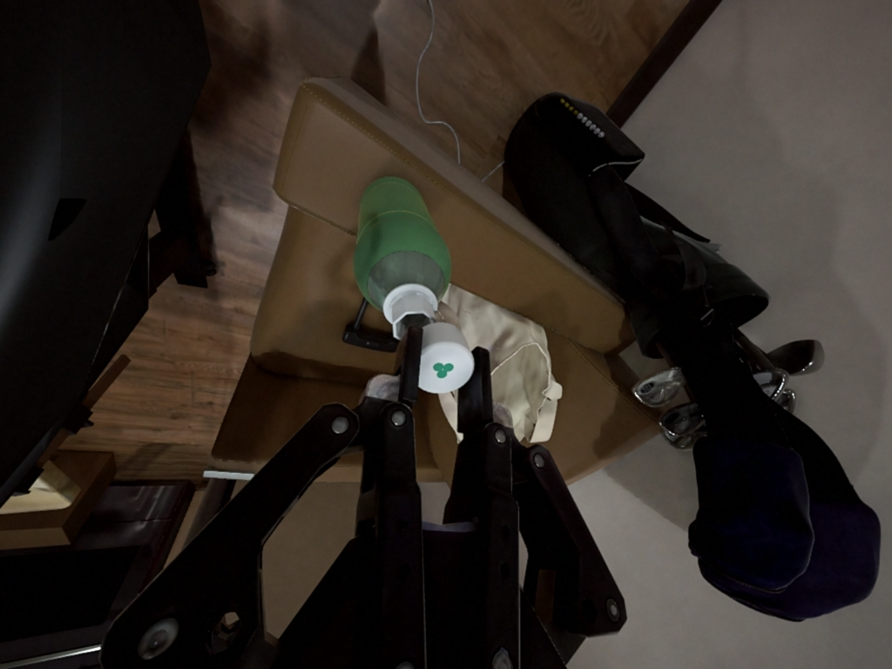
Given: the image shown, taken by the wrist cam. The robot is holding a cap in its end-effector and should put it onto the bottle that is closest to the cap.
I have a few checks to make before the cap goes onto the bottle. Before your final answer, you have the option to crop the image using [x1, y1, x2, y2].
[380, 260, 510, 390]
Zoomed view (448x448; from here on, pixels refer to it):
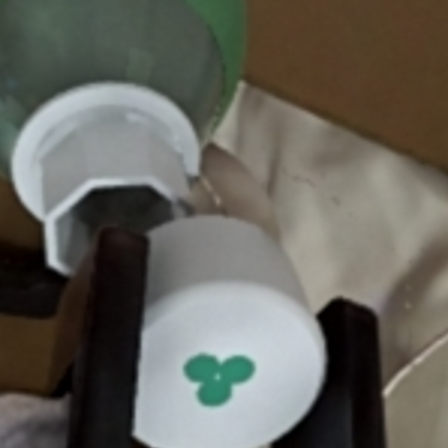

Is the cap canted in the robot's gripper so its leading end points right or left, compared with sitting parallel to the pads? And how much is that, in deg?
left, 1°

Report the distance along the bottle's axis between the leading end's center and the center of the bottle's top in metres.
0.0140 m

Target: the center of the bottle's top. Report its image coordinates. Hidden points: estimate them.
x=120, y=236

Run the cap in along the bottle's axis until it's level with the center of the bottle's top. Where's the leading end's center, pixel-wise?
x=184, y=241

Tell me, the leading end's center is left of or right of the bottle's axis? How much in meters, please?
right, 0.0097 m

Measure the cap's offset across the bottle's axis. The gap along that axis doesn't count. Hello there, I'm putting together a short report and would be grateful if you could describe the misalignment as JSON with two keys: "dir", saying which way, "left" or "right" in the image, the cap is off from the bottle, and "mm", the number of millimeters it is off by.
{"dir": "right", "mm": 9.7}

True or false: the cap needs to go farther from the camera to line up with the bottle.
False

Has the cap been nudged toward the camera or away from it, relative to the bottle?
Away from it

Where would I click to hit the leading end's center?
x=200, y=302

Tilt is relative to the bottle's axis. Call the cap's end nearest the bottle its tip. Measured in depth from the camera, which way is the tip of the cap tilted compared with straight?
Away from the camera

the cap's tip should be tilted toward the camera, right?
yes

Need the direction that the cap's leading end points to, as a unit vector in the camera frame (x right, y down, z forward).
[-0.16, -0.52, 0.84]

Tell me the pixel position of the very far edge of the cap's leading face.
x=216, y=377

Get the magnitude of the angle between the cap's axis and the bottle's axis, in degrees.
11°
